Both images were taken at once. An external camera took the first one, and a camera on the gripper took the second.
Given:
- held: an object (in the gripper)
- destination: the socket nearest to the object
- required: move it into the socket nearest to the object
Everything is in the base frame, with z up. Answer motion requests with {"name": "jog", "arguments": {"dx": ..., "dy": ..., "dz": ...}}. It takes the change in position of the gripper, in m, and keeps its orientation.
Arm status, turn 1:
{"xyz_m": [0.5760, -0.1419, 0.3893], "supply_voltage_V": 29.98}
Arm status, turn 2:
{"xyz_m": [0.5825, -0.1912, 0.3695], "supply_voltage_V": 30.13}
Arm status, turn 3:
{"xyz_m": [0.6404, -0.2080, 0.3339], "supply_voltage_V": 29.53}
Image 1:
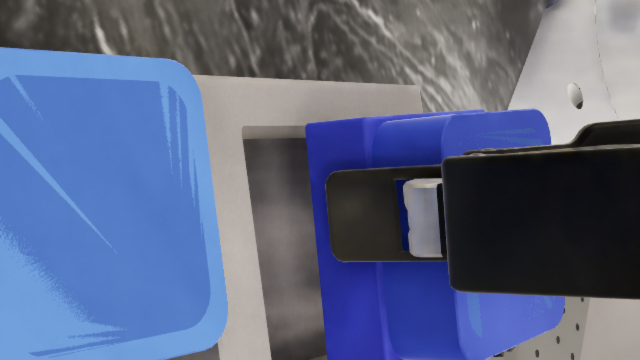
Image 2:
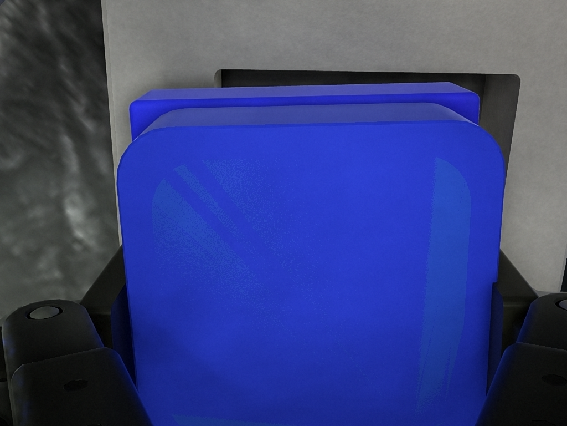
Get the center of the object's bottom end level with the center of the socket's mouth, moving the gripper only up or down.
{"name": "jog", "arguments": {"dx": 0.0000, "dy": 0.0000, "dz": -0.0073}}
